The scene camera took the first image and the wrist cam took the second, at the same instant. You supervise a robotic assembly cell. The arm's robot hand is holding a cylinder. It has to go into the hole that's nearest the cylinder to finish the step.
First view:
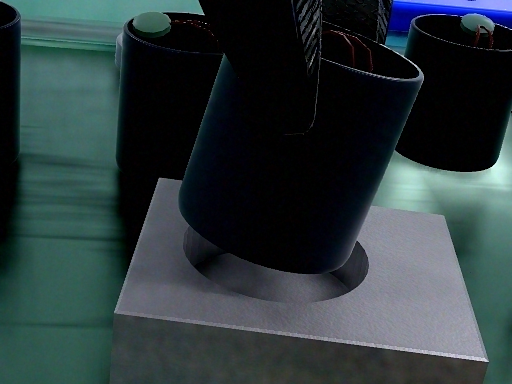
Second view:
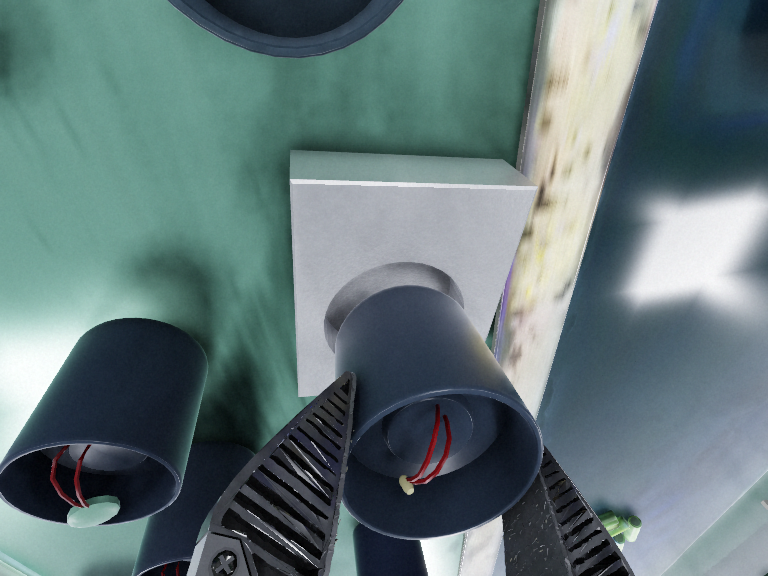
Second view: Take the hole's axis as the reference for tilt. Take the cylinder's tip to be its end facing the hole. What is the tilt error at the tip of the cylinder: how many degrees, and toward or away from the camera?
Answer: 12° away from the camera

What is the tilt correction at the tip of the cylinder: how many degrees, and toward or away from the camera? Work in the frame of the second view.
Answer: 12° toward the camera

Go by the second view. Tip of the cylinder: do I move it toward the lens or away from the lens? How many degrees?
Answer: Toward the lens, 12°

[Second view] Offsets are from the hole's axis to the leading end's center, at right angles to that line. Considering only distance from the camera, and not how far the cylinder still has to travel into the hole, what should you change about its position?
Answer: Move it closer to the camera

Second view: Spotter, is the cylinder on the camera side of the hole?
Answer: No
